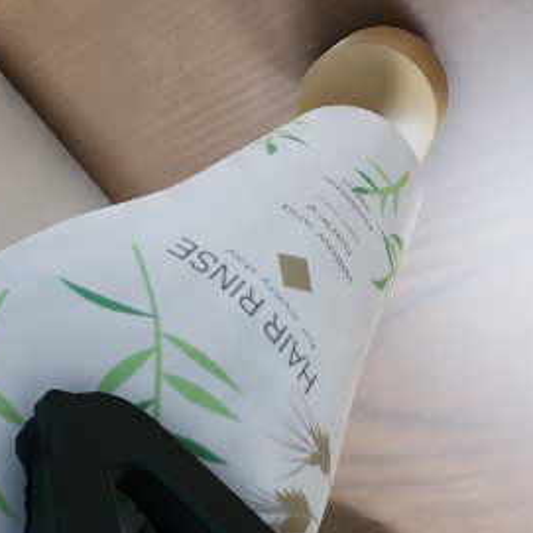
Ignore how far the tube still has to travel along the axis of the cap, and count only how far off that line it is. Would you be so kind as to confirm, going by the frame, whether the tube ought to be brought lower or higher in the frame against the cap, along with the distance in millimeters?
Higher, 10 mm
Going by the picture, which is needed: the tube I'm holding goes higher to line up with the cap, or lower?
higher
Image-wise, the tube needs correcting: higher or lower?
Higher
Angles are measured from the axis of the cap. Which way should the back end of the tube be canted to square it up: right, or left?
It should be canted left.
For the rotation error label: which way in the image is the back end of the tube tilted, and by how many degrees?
Right, 3°
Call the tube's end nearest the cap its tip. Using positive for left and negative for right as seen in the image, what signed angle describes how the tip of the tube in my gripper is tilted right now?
3°
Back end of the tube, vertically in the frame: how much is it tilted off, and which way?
6°, up
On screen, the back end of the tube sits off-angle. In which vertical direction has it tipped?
Up
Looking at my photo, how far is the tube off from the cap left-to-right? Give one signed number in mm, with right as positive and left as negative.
+3 mm
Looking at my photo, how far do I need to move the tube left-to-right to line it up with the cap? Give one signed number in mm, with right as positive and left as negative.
-3 mm
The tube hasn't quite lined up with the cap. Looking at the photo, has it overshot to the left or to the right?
It has overshot to the right.
